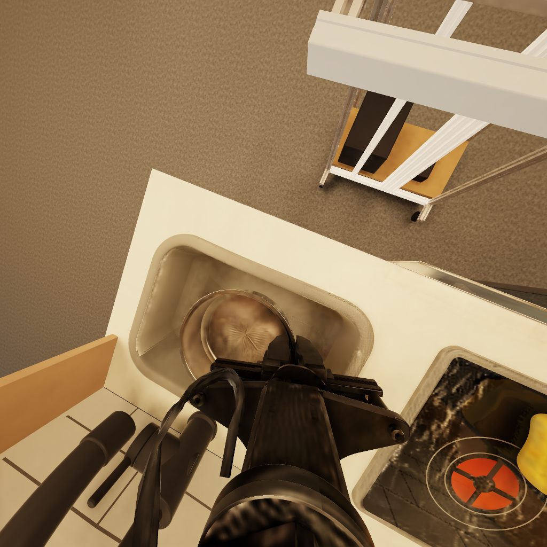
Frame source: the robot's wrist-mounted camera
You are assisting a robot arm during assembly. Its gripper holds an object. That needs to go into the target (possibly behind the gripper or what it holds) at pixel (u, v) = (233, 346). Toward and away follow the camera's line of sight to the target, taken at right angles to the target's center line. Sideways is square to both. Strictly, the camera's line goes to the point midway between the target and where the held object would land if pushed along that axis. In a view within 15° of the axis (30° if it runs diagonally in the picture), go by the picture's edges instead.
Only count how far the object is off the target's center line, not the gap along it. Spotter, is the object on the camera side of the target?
Yes

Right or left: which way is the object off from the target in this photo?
It's off to the right.

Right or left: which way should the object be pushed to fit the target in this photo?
It should be pushed to the left.
